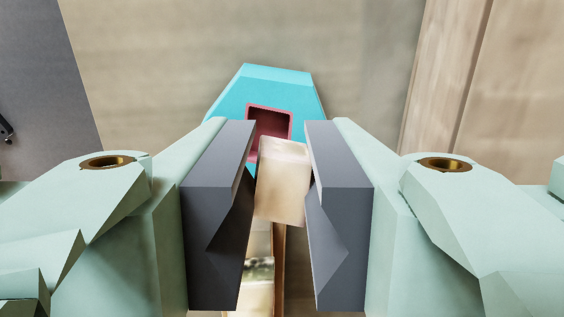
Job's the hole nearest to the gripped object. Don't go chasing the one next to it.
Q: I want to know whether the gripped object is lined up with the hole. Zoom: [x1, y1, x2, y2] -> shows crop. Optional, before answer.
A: [200, 40, 380, 220]
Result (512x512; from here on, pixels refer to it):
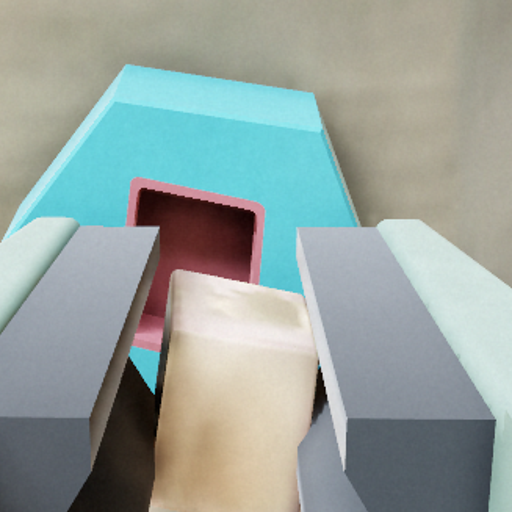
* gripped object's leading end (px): [232, 370]
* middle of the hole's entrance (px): [193, 279]
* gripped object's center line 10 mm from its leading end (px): [231, 422]
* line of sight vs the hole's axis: 24 degrees
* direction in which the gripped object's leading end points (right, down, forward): [0.01, -0.45, 0.89]
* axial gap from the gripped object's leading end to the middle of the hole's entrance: 29.3 mm
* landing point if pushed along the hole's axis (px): [233, 256]
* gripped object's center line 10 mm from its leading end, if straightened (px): [232, 423]
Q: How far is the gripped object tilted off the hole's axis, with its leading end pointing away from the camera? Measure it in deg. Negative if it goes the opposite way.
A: 1
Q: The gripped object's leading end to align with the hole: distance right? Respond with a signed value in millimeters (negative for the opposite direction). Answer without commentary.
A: -4.8
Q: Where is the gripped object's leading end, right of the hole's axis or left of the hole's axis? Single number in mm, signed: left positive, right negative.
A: -4.8
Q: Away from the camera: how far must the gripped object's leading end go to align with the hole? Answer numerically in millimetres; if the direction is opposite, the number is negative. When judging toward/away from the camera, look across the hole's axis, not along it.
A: 3.4
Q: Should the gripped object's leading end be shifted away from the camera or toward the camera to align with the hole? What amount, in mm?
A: away, 3.4 mm
